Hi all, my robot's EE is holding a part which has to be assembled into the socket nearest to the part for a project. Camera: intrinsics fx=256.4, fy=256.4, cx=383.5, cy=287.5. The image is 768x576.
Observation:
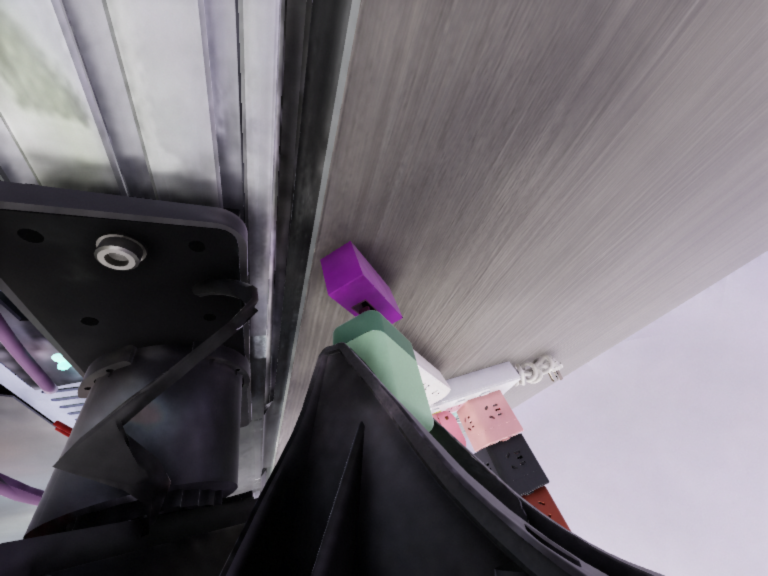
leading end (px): (370, 314)
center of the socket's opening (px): (366, 310)
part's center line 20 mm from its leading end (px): (375, 343)
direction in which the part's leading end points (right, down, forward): [-0.16, -0.66, 0.74]
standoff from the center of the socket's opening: 3.3 mm
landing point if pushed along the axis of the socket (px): (368, 309)
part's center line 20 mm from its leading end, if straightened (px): (381, 344)
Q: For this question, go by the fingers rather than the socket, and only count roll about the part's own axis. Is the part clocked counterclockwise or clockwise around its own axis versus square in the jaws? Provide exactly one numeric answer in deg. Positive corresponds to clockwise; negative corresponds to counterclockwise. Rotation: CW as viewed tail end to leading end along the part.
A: -1
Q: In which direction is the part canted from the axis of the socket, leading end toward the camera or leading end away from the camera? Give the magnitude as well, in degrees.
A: 8° away
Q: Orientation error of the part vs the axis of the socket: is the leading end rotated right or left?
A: right
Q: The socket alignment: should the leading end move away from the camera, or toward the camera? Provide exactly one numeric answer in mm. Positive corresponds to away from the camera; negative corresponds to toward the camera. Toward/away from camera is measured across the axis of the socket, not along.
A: 0.0
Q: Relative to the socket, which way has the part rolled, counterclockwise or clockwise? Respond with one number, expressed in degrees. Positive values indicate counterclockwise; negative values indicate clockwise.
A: 4
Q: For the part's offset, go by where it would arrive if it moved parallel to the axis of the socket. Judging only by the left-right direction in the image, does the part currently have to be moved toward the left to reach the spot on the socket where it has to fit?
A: Yes
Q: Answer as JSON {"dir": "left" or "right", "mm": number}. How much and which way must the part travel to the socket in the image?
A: {"dir": "left", "mm": 1.6}
